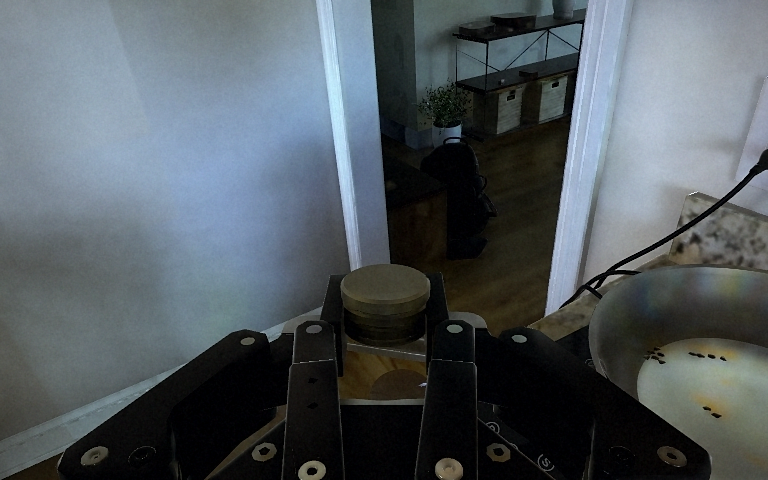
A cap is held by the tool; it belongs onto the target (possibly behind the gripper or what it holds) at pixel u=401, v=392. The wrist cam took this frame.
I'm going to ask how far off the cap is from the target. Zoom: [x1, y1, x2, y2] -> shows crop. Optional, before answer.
[270, 230, 500, 460]
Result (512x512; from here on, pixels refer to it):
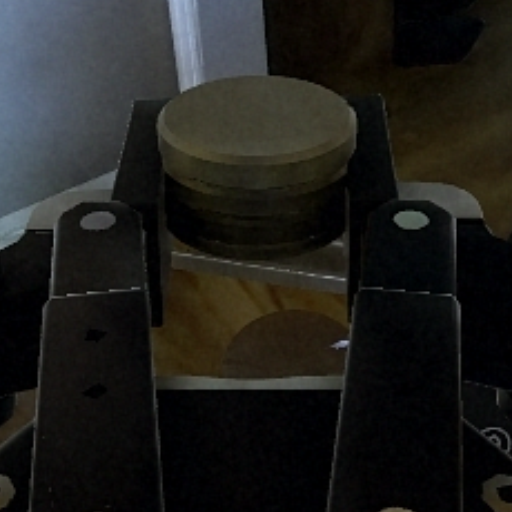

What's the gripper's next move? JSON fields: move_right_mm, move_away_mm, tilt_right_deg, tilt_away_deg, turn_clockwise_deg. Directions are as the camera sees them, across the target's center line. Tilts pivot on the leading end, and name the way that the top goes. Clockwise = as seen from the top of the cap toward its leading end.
{"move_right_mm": 3.8, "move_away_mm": -0.5, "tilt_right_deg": -4, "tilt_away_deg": -11, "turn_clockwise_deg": 0}

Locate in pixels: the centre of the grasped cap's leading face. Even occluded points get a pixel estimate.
[258, 208]

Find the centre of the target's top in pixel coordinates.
[292, 362]

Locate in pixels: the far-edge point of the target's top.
[287, 309]

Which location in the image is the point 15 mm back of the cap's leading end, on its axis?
[257, 123]

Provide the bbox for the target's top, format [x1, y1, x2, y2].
[223, 309, 363, 421]

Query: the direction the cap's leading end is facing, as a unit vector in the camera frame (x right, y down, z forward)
[0.01, 0.94, 0.35]

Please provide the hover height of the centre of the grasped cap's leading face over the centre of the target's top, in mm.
36 mm

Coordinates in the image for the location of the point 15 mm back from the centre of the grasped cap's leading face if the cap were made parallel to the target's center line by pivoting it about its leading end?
[251, 133]

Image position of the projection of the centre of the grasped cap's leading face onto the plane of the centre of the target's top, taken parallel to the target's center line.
[271, 361]

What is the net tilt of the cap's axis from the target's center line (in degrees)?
12°

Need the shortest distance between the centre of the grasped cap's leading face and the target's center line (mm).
4 mm
